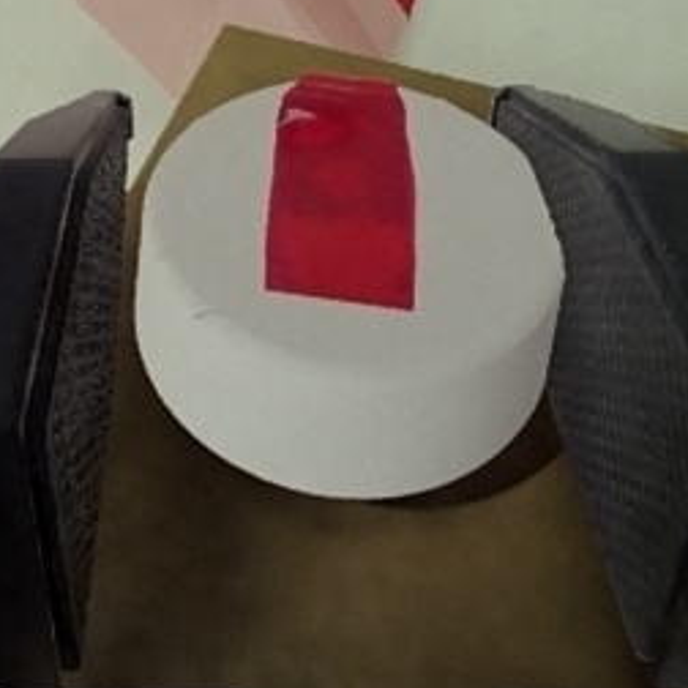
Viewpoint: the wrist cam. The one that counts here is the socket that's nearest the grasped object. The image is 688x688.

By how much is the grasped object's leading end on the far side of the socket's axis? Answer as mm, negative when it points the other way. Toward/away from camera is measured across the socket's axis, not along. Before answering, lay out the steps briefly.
Leading end at [340, 306], socket at [400, 300]
Gap along the axis ≈ 4.4 mm
Pushed straight in, it lands at [341, 327]
Its miss has a component of 31.2 px towards the camera
Scale that way ≈ 8.85 px/mm
Offset = 31.2 / 8.85 = 3.5 mm
Final answer: -3.5

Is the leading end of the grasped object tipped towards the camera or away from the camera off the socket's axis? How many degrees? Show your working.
Leading end at [340, 306]
10 mm back along its center line: [349, 235]
If it were straight, that would be at [339, 252]
The difference has a component of 18.6 px away from the camera
At about 9.34 px/mm, that's 18.6 / 9.34 = 2.0 mm
Its tail end leans asin(2.0 / 10) = 12° that way, so its leading end points towards the camera
Final answer: Towards, 12 deg

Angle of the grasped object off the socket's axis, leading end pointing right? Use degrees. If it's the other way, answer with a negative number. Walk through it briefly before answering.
Leading end at [340, 306]
10 mm back along its center line: [349, 235]
If it were straight, that would be at [339, 252]
The difference has a component of 8.8 px right
At about 10.9 px/mm, that's 8.8 / 10.9 = 0.8 mm
Its tail end leans asin(0.8 / 10) = 5° that way, so its leading end points left
Final answer: -5

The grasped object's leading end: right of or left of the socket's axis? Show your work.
Leading end at [340, 306], socket at [400, 300]
Gap along the axis ≈ 4.4 mm
Pushed straight in, it lands at [341, 327]
Its miss has a component of 59.0 px left
Scale that way ≈ 9.84 px/mm
Offset = 59.0 / 9.84 = 6.0 mm
Final answer: Left

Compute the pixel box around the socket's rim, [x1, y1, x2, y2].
[201, 142, 610, 507]

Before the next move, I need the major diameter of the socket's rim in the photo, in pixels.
412 px

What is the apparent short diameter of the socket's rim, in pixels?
362 px

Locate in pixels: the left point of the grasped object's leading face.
[140, 283]

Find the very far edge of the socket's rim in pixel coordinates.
[400, 140]

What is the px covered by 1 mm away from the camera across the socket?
8.7
